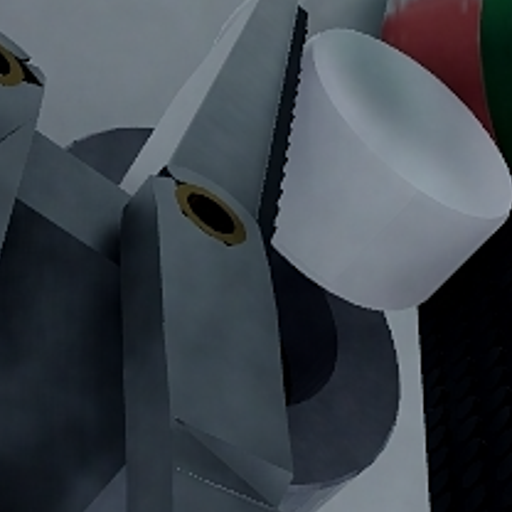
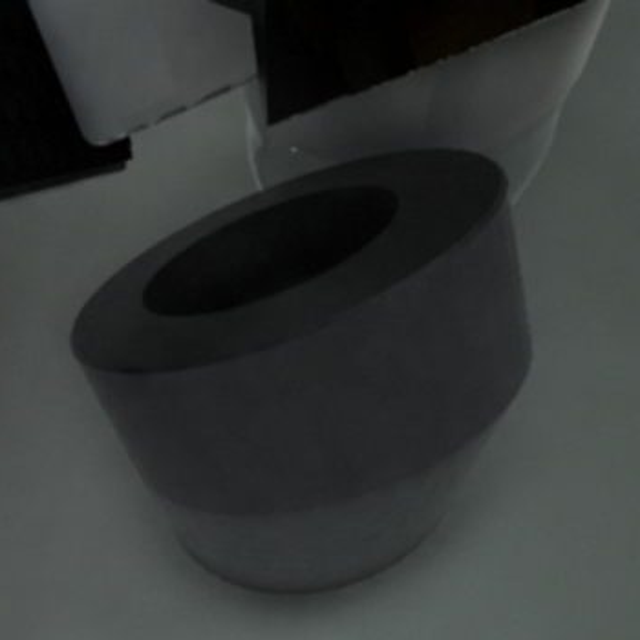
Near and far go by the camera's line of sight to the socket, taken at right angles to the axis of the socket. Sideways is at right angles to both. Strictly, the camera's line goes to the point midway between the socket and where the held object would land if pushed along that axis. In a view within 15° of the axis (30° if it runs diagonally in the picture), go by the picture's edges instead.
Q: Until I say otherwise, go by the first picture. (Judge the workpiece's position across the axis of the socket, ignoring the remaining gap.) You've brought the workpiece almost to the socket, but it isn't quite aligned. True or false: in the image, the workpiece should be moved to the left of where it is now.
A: True
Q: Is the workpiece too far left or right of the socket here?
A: right
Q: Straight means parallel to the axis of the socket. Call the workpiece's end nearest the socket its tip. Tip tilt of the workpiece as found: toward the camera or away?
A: As found, the tip is tilted 5° toward the camera.
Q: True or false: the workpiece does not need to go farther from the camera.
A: False
